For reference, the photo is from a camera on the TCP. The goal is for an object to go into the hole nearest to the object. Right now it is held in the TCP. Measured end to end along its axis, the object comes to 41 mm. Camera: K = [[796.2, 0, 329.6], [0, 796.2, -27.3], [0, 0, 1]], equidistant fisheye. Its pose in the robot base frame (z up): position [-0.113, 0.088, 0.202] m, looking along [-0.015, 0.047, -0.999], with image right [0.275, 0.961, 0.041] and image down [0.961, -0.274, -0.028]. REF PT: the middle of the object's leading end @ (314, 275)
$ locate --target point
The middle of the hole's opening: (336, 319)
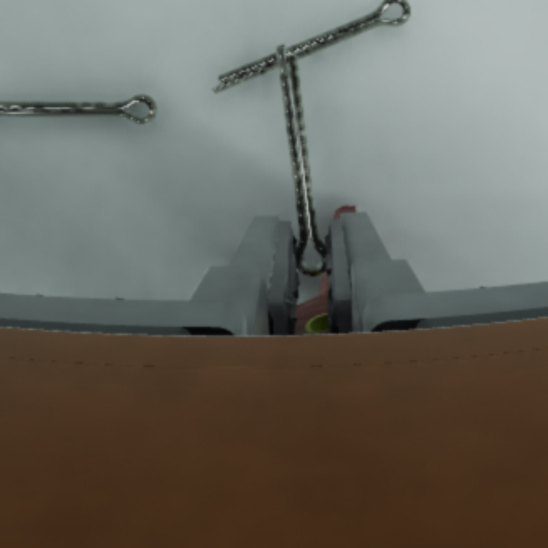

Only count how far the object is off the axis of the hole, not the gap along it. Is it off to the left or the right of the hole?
left

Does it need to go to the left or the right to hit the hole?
right

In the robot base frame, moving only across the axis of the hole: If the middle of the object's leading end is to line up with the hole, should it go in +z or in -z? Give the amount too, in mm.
+z, 2.1 mm

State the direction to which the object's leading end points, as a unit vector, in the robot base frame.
[0.99, -0.16, 0.00]

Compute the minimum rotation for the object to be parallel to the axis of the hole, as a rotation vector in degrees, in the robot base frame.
[0, 0, 9]

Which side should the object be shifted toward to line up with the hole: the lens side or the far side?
the lens side

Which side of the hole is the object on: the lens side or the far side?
the far side

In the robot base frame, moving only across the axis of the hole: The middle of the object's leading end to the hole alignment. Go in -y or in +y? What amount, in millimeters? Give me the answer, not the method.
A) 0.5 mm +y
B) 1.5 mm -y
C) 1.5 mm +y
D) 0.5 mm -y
C

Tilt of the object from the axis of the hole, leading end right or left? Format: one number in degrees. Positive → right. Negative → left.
-9
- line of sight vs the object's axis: 70°
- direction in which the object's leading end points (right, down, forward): [0.11, 0.99, -0.02]
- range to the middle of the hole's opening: 14.2 cm
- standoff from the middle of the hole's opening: 8.3 mm
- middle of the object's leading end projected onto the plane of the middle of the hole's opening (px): (327, 317)
